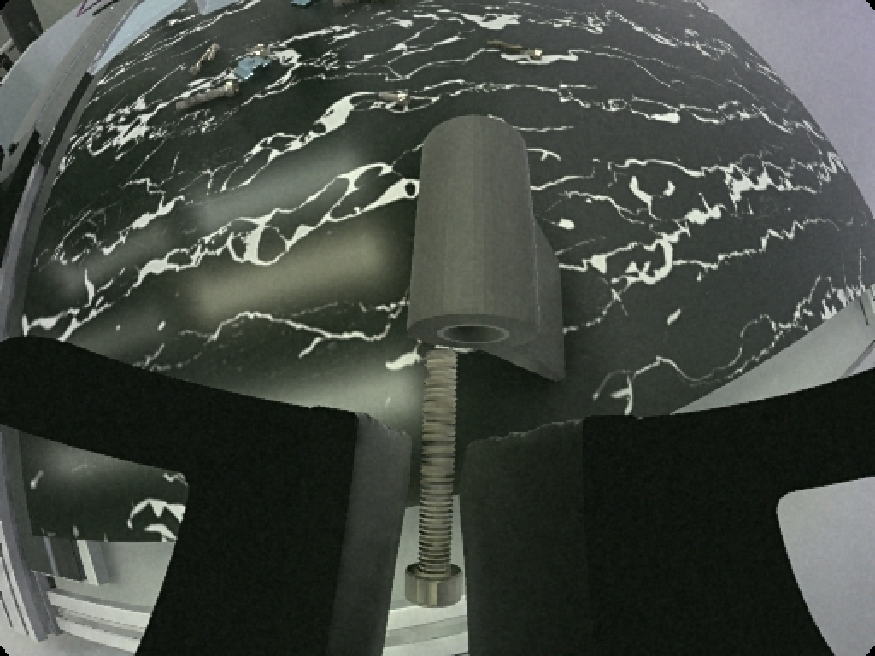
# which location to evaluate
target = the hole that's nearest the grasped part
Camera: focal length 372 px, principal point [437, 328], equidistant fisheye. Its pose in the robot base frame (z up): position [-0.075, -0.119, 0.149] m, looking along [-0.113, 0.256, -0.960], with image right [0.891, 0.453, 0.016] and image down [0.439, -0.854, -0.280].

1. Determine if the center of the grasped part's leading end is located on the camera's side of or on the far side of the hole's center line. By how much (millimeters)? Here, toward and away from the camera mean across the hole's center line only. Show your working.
Leading end at [441, 351], hole at [473, 334]
Gap along the axis ≈ 4.1 mm
Pushed straight in, it lands at [442, 330]
Its miss has a component of 3.5 px towards the camera
Scale that way ≈ 1.43 px/mm
Offset = 3.5 / 1.43 = 2.4 mm
So: Camera's side, 2.4 mm

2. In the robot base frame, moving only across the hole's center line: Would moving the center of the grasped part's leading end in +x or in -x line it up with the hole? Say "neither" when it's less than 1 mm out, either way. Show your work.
Move right ≈ 5.9 mm, along [0.91, 0.41, 0.06]
Move away from the camera ≈ 2.4 mm, along [0.05, 0.02, -1.00]
x: 5.9 × 0.91 + 2.4 × 0.05 = 5.5 mm
So: +x

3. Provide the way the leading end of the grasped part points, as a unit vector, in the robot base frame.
[-0.42, 0.91, -0.03]

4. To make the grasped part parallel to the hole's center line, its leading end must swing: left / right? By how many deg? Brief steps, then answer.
Leading end at [441, 351]
30 mm back along its center line: [435, 516]
If it were straight, that would be at [433, 515]
The difference has a component of 3.0 px right
At about 5.72 px/mm, that's 3.0 / 5.72 = 0.5 mm
Its tail end leans asin(0.5 / 30) = 1° that way, so its leading end points left
So: Right, 1°

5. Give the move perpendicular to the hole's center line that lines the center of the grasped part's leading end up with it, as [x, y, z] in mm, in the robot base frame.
[5.5, 2.5, -2.1]

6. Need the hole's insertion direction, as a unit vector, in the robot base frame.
[-0.41, 0.91, 0.00]

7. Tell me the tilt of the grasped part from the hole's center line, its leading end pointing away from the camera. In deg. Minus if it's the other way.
2
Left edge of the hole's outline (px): [442, 333]
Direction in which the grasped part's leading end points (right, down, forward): [0.03, -0.95, 0.31]
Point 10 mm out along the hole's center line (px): [472, 386]
